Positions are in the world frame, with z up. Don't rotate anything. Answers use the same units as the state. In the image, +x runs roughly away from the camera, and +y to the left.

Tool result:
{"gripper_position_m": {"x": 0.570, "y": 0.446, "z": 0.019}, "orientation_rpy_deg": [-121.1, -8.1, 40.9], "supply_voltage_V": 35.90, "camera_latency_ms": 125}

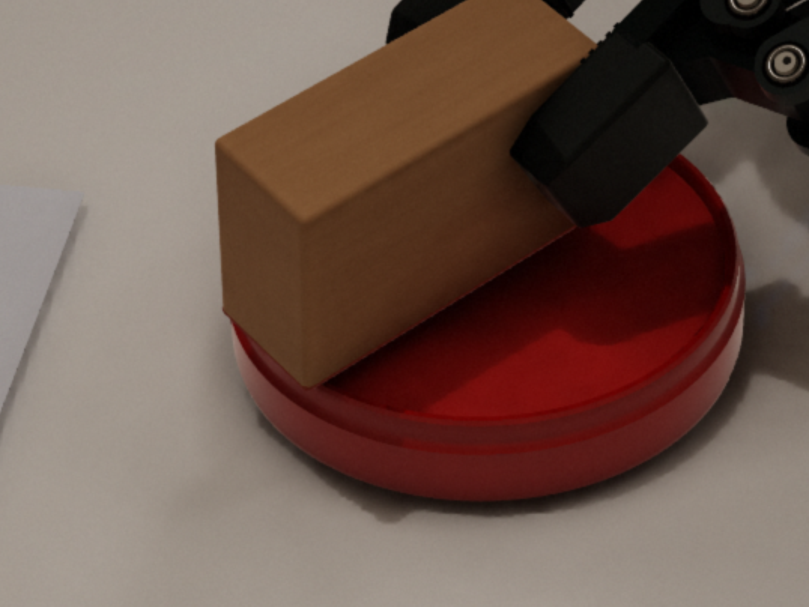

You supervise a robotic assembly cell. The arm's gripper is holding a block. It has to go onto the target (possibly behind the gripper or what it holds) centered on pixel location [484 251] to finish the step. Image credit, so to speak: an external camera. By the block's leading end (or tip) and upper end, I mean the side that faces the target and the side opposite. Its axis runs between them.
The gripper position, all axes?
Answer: {"x": 0.570, "y": 0.446, "z": 0.019}
